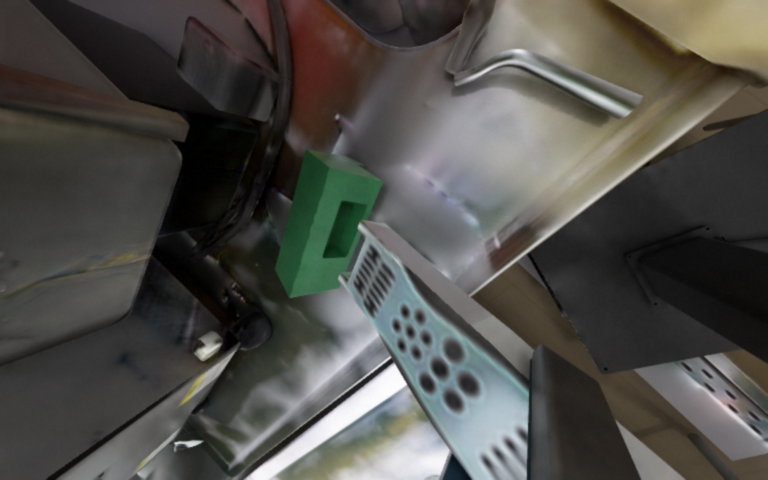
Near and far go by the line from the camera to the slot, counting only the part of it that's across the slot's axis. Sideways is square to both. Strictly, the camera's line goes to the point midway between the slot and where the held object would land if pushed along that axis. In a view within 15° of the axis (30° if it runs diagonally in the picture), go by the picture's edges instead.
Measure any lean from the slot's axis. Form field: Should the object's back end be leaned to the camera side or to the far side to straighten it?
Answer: The back end should be leaned 3° to the far side.
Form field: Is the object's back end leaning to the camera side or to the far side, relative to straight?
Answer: The back end leans 3° to the camera side.
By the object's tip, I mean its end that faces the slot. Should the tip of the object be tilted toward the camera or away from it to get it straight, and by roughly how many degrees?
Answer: Toward the camera, 3°
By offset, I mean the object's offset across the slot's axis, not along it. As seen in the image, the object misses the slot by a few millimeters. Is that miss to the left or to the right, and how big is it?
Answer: To the left, 2 mm
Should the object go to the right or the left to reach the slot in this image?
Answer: The right
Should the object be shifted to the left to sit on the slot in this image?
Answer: No
